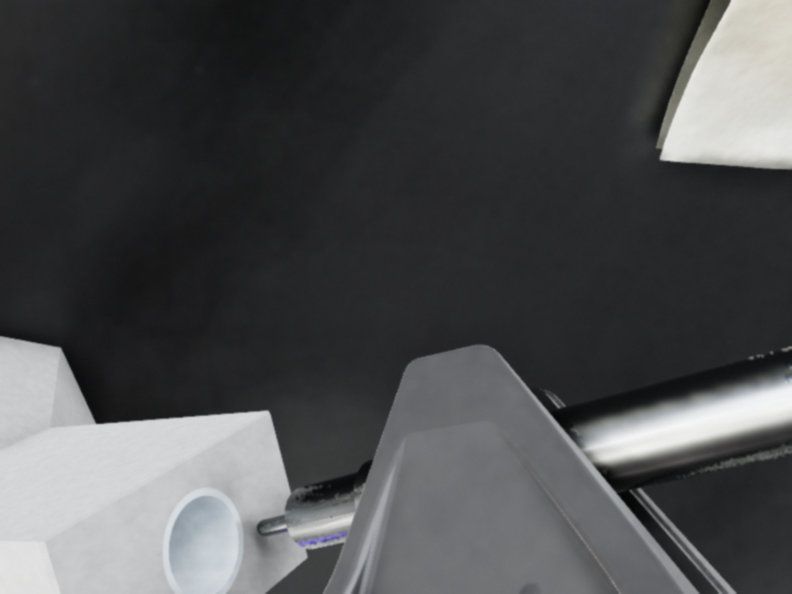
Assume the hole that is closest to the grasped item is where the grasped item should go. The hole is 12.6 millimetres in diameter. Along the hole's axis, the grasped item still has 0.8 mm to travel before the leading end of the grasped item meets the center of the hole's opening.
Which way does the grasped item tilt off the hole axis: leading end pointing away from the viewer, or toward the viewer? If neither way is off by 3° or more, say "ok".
away
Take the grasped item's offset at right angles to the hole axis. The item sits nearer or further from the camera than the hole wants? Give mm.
Further, 9.4 mm.
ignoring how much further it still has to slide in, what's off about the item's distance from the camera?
it's too far
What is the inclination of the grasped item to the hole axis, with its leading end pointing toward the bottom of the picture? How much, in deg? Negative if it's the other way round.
9.1
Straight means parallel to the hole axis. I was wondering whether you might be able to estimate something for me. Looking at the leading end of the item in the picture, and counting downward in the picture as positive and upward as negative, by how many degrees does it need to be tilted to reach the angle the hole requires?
-9.1°
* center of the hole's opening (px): [205, 546]
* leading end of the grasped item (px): [259, 529]
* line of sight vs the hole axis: 46.6°
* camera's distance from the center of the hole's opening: 12.5 cm
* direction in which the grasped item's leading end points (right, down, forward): [-0.76, 0.31, 0.58]
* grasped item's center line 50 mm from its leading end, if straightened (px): [618, 531]
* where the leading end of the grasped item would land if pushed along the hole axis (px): [254, 529]
